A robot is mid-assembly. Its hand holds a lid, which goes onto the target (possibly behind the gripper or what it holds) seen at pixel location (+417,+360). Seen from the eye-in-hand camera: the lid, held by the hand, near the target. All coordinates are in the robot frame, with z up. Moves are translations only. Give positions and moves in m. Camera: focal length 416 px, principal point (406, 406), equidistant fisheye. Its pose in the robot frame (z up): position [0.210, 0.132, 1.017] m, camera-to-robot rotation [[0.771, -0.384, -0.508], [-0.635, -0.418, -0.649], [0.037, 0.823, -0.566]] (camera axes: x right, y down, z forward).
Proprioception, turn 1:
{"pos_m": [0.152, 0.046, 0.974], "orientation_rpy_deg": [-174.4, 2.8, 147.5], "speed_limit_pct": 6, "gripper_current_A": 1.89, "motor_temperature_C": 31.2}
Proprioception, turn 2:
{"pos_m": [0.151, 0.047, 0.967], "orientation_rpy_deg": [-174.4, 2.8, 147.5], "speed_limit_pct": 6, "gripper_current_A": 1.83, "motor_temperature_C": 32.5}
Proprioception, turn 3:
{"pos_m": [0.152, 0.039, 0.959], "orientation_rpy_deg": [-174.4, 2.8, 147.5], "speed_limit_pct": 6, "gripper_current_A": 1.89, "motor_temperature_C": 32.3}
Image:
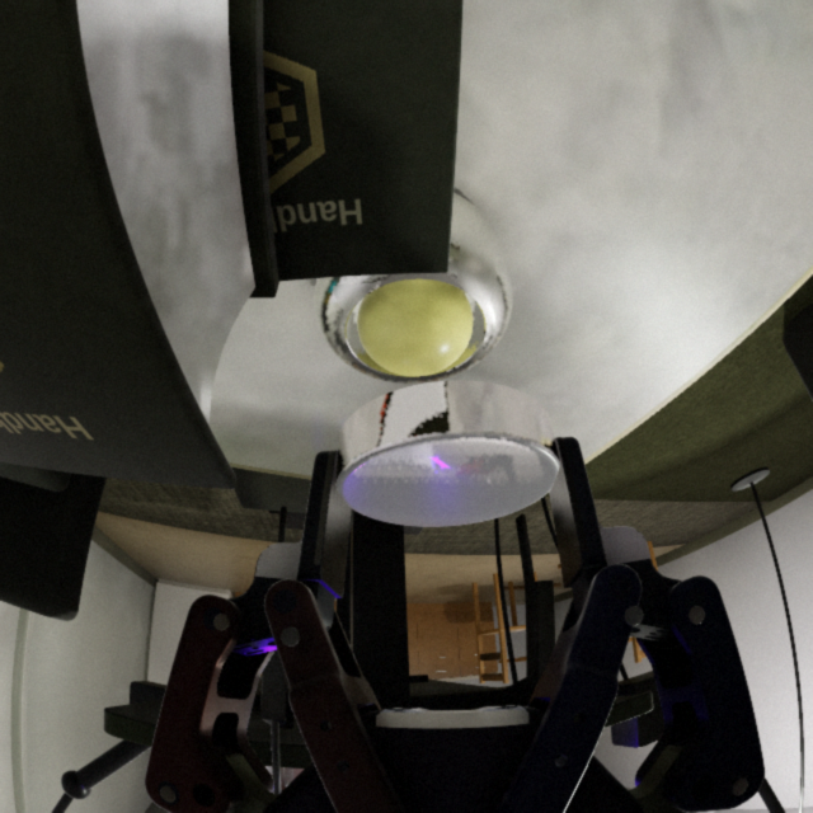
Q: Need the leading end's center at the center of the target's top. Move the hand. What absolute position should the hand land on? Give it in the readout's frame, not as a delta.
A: [0.148, 0.045, 0.927]
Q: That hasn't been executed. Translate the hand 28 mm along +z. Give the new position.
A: [0.152, 0.039, 0.987]
